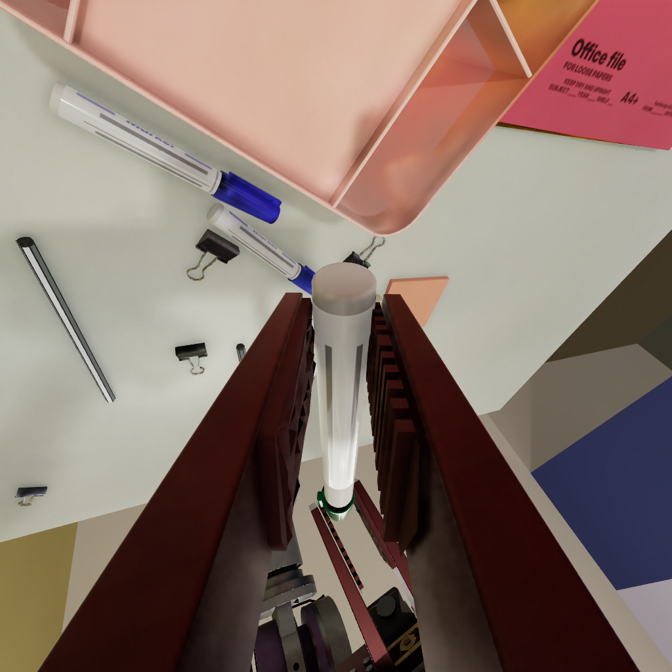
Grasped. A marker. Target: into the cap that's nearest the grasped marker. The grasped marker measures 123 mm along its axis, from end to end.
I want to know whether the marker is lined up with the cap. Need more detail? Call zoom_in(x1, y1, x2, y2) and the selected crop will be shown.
zoom_in(280, 440, 380, 540)
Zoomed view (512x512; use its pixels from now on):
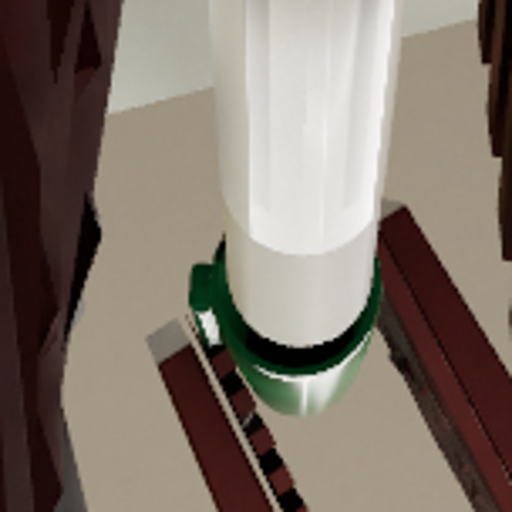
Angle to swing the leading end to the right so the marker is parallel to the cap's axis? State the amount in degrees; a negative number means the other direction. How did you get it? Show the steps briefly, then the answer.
Leading end at [299, 271]
50 mm back along its center line: [306, 24]
If it were straight, that would be at [291, 136]
The difference has a component of 14.8 px to the right
At about 14.46 px/mm, that's 14.8 / 14.46 = 1.0 mm
Its tail end leans asin(1.0 / 50) = 1° that way, so its leading end points to the left
=> 1
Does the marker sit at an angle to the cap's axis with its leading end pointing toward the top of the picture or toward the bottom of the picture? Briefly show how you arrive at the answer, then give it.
Leading end at [299, 271]
50 mm back along its center line: [306, 24]
If it were straight, that would be at [291, 136]
The difference has a component of 115.2 px toward the top of the picture
At about 14.77 px/mm, that's 115.2 / 14.77 = 7.8 mm
Its tail end leans asin(7.8 / 50) = 9° that way, so its leading end points toward the bottom of the picture
=> down
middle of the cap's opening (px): [295, 280]
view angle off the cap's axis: 9°
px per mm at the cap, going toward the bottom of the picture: 11.8
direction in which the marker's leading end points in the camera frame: [0.00, 0.70, 0.72]
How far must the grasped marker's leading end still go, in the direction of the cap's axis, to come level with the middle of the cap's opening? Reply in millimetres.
Can't tell exactly from nearly end-on: probably 0 to 16 mm. A look from the side would help.
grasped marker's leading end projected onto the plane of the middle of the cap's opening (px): [299, 274]
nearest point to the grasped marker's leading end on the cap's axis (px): [295, 277]
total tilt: 9°
